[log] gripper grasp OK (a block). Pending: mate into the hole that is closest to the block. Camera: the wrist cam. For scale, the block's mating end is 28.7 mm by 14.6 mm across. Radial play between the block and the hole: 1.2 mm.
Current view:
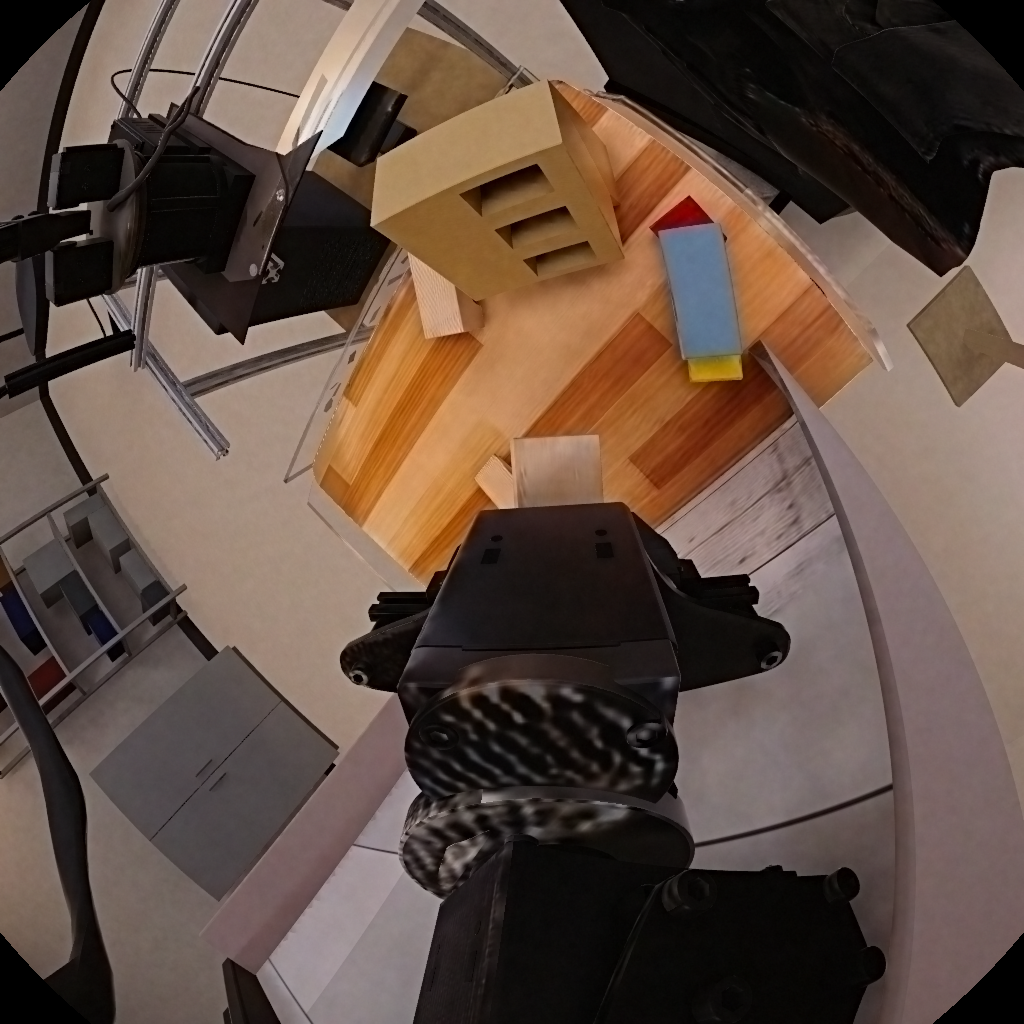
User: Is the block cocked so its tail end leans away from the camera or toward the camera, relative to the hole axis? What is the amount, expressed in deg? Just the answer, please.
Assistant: away, 7°
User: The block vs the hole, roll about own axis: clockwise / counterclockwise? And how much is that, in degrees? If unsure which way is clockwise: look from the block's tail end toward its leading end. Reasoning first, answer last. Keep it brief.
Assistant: Across its leading end, its midline runs from (511, 439) to (593, 434)
Matched to the hole, that would run from (515, 441) to (593, 432)
So it's rolled about 31° clockwise
So: clockwise, 31°
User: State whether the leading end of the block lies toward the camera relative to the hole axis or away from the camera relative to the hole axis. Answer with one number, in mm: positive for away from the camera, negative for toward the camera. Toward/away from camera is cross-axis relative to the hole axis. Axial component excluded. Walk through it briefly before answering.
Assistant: Leading end at (553, 437), hole at (537, 228)
Gap along the axis ≈ 90.4 mm
Pushed straight in, it lands at (529, 225)
Its miss has a component of 4.0 px toward the camera
Scale that way ≈ 1.45 px/mm
Offset = 4.0 / 1.45 = 2.8 mm
So: -2.8
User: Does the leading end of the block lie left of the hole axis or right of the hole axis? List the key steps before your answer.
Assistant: Leading end at (553, 437), hole at (537, 228)
Gap along the axis ≈ 90.4 mm
Pushed straight in, it lands at (529, 225)
Its miss has a component of 7.5 px left
Scale that way ≈ 2.46 px/mm
Offset = 7.5 / 2.46 = 3.0 mm
So: left
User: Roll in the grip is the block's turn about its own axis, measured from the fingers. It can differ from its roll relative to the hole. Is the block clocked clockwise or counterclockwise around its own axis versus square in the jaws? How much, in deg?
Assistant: clockwise, 12°
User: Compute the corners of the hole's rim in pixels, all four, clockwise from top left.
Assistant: (494, 229), (565, 205), (580, 228), (512, 249)
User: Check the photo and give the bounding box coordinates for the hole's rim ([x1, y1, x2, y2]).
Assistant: [494, 205, 580, 249]
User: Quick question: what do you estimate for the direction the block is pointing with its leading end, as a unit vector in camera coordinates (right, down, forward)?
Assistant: [-0.07, -0.99, -0.07]
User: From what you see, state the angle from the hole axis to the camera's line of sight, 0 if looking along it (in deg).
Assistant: 51°
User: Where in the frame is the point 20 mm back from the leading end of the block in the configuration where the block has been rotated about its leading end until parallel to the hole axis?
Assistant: (558, 495)
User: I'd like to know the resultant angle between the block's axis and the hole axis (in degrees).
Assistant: 7°
